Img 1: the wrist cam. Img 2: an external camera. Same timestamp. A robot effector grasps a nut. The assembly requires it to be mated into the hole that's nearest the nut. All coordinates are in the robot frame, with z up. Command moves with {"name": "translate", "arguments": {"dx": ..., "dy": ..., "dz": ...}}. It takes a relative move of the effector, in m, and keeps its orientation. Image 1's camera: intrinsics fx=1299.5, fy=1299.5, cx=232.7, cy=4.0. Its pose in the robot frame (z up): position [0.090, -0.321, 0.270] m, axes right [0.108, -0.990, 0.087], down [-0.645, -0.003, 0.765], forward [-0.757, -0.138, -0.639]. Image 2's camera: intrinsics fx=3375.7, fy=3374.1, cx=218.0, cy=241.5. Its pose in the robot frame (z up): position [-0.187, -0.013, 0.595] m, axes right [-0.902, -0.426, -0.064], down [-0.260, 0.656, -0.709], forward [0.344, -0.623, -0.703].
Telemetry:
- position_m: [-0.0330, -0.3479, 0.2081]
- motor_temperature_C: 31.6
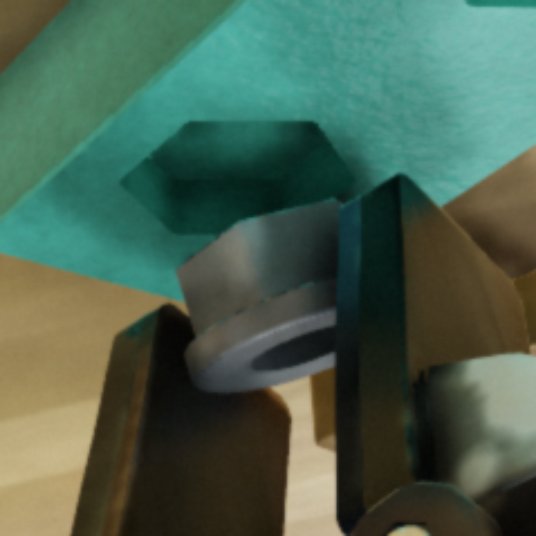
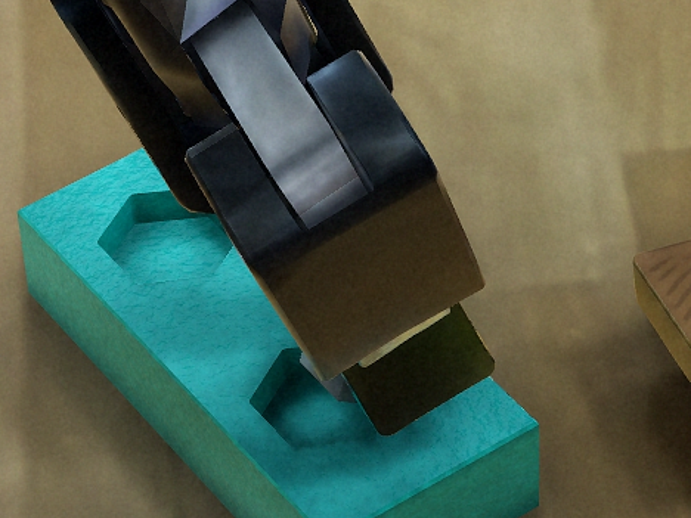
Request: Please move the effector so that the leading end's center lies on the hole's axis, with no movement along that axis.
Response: {"name": "translate", "arguments": {"dx": 0.0052, "dy": 0.0035, "dz": 0.0000}}

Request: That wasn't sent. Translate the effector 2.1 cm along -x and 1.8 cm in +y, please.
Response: {"name": "translate", "arguments": {"dx": -0.0210, "dy": 0.0180, "dz": 0.0000}}

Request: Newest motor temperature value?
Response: 31.6 C
